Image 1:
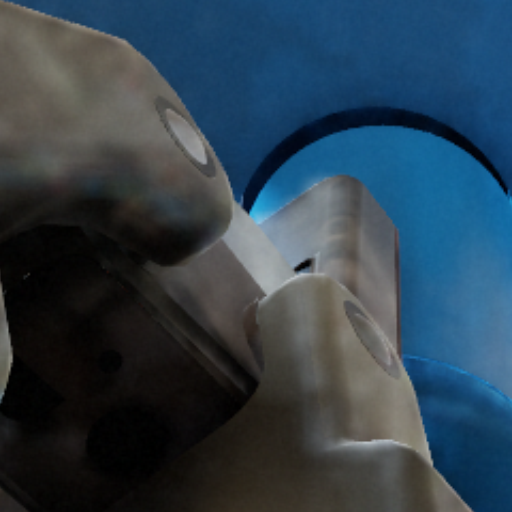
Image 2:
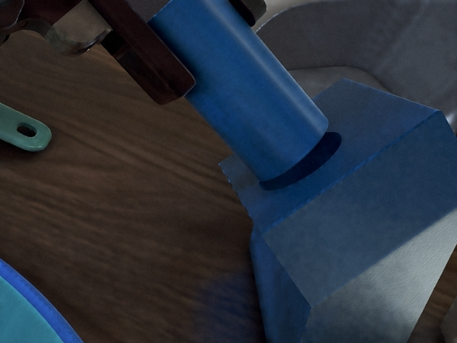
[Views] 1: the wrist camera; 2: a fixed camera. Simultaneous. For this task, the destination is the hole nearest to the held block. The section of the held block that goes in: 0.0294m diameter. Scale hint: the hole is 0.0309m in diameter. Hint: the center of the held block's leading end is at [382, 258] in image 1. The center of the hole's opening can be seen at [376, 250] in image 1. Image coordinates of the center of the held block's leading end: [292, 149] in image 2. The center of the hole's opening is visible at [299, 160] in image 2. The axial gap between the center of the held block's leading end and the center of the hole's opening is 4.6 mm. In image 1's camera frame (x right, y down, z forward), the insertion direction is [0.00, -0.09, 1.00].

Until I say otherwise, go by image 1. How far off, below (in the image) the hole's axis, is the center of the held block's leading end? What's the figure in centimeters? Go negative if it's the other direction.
0.0
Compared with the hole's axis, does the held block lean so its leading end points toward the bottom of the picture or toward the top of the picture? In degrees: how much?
Up, 8°
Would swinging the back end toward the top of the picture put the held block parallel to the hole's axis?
Yes
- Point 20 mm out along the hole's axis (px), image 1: [376, 294]
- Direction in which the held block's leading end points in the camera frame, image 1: [0.01, -0.22, 0.97]
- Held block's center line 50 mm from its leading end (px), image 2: [188, 29]
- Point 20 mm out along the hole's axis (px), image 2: [266, 110]
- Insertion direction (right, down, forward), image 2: [0.55, 0.79, 0.29]
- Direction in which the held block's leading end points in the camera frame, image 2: [0.65, 0.72, 0.25]
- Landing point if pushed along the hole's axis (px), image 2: [299, 161]
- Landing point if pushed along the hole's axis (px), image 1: [382, 249]
